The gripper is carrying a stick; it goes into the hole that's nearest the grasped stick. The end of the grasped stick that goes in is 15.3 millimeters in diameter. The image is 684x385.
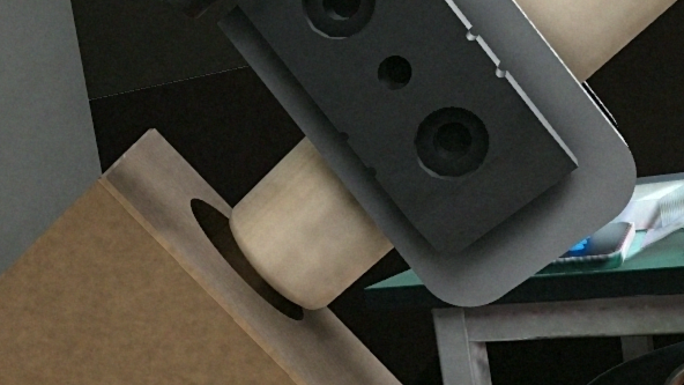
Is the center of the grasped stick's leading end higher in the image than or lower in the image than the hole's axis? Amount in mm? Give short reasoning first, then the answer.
Leading end at (271, 264), hole at (247, 258)
Gap along the axis ≈ 2.0 mm
Pushed straight in, it lands at (258, 275)
Its miss has a component of 20.3 px down in the image
Scale that way ≈ 8.86 px/mm
Offset = 20.3 / 8.86 = 2.3 mm
Answer: 2.3 mm lower

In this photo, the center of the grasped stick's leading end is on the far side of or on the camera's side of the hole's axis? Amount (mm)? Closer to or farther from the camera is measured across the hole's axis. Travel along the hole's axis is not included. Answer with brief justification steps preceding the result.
Leading end at (271, 264), hole at (247, 258)
Gap along the axis ≈ 2.0 mm
Pushed straight in, it lands at (258, 275)
Its miss has a component of 3.4 px towards the camera
Scale that way ≈ 1.8 px/mm
Offset = 3.4 / 1.8 = 1.9 mm
Answer: 1.9 mm to the camera's side

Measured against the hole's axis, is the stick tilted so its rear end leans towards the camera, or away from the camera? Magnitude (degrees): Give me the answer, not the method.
6° towards
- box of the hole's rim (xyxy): [190, 198, 303, 320]
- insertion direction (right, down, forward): [-0.70, 0.65, 0.31]
